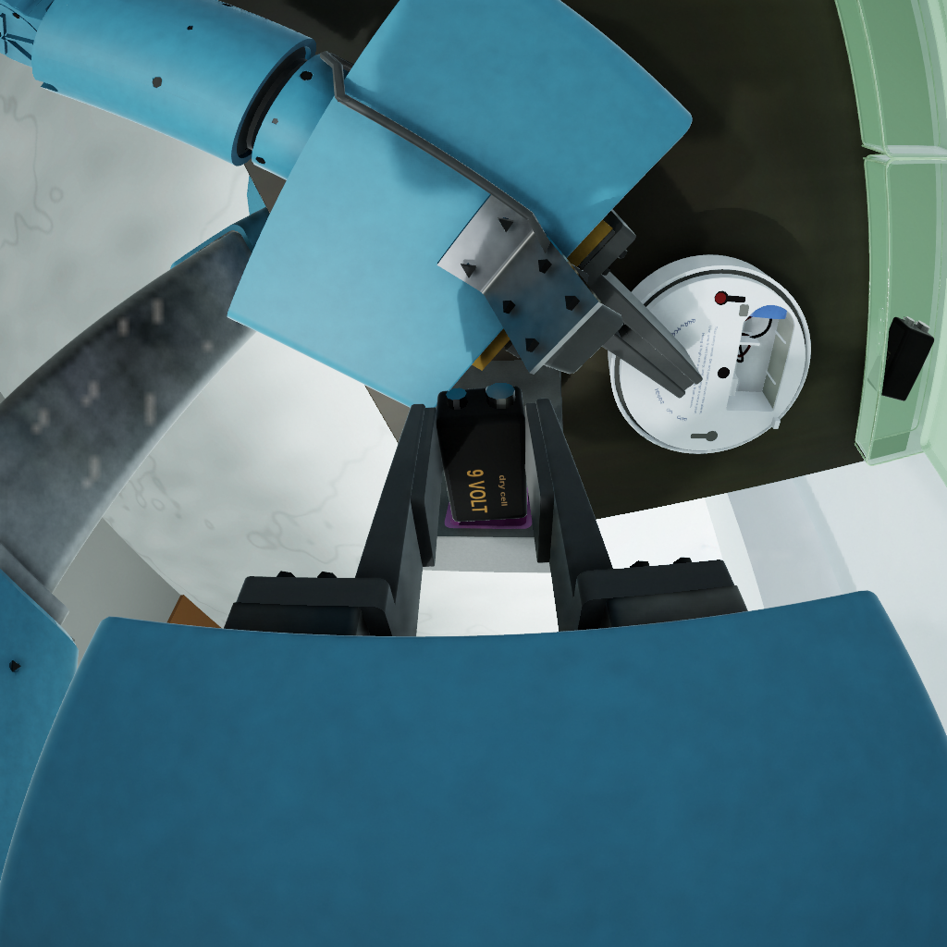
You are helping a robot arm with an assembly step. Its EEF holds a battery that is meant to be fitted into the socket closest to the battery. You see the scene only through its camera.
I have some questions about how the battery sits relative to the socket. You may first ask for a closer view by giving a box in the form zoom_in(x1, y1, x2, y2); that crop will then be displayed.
zoom_in(350, 340, 610, 600)
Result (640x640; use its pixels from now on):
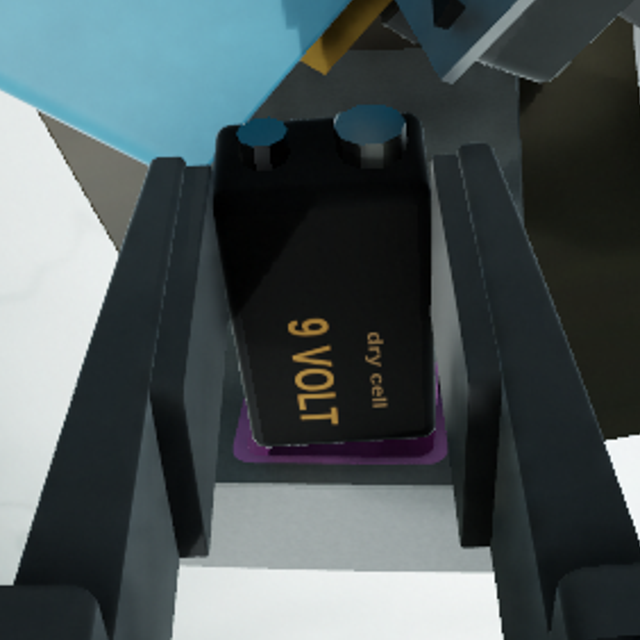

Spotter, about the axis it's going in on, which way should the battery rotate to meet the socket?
Clockwise

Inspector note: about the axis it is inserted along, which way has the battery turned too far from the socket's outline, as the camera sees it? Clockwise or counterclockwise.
counterclockwise

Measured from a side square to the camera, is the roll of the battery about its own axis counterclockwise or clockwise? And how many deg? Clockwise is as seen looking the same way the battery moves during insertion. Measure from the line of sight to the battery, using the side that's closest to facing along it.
clockwise, 3.0 degrees

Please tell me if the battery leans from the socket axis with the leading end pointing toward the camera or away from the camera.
away

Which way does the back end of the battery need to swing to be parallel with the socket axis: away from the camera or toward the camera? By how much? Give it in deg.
away, 3.5 degrees

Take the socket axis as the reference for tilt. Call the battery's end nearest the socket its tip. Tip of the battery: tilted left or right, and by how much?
Left by 1.5°

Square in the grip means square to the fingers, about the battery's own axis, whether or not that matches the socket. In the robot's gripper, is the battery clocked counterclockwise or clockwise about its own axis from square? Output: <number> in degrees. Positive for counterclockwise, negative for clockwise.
-0.2
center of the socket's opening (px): (344, 410)
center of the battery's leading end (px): (343, 403)
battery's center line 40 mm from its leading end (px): (321, 181)
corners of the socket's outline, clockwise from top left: (263, 368), (439, 367), (433, 457), (244, 455)
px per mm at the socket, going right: 6.9
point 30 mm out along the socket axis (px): (320, 245)
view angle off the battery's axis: 41.6 degrees
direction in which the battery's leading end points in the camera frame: [0.09, 0.71, 0.70]
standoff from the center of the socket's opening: 1.5 mm
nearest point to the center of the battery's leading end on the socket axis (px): (343, 403)
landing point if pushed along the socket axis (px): (344, 410)
